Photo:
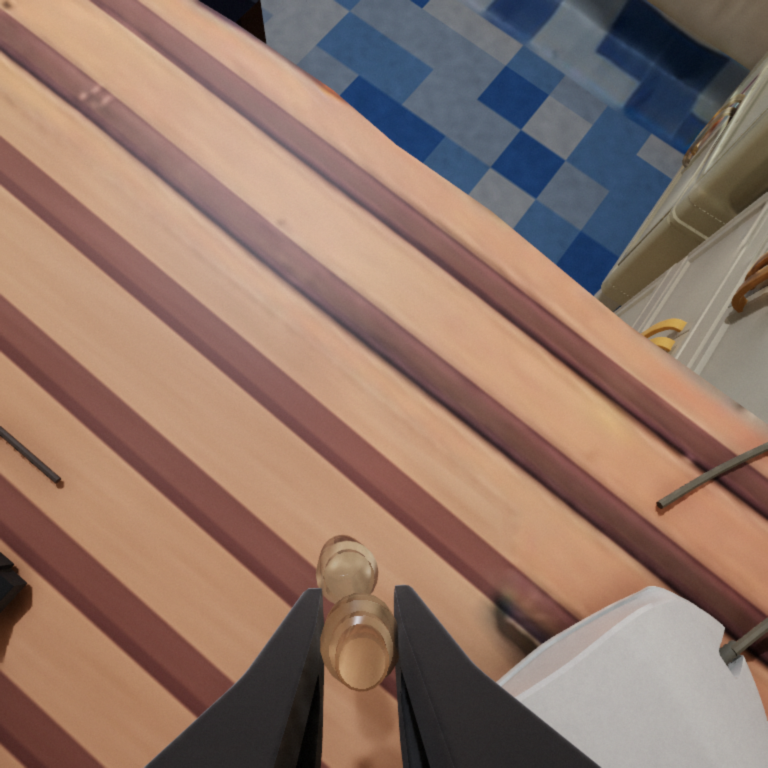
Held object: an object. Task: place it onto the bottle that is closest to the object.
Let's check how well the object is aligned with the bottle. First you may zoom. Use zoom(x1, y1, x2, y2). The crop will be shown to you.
zoom(220, 510, 460, 750)
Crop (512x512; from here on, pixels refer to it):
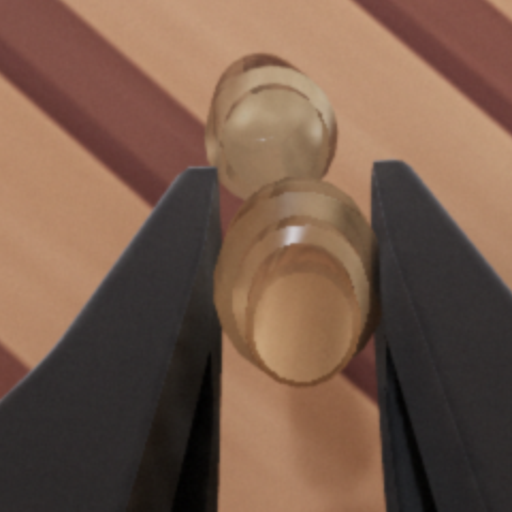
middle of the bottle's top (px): x=275, y=145
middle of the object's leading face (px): x=298, y=257
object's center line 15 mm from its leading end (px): x=300, y=288
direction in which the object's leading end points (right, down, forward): [-0.05, 0.26, 0.96]
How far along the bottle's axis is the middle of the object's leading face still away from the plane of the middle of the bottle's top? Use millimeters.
Unclear when looking along the axis: about 0 to 12 mm. A look from the side would help.
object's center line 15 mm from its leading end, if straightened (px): x=307, y=293
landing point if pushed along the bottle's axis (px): x=296, y=248
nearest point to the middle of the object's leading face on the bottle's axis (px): x=276, y=150
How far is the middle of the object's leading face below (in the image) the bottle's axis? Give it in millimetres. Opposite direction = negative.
9.3
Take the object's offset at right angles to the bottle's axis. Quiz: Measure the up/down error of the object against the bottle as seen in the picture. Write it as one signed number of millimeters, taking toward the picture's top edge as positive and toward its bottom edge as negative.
-9.3 mm
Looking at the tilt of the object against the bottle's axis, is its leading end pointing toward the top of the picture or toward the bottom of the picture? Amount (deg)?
2° down
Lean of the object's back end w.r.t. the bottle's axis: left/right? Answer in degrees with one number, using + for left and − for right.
2
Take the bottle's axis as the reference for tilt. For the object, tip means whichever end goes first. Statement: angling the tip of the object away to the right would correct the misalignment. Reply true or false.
false
